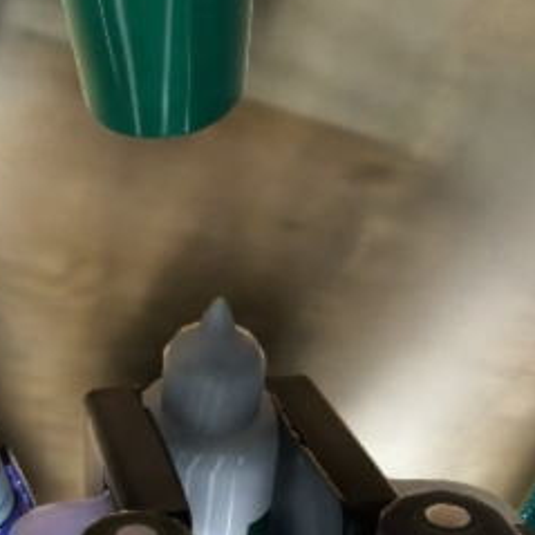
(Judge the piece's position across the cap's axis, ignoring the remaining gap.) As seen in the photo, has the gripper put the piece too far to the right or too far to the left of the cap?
It has put it too far to the right.
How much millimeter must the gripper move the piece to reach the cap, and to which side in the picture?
4.7 mm to the left
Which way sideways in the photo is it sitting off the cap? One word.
right
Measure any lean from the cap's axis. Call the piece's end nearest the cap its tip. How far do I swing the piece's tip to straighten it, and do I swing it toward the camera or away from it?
11°, toward the camera
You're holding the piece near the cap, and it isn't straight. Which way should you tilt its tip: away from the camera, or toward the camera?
toward
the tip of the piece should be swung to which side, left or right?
left
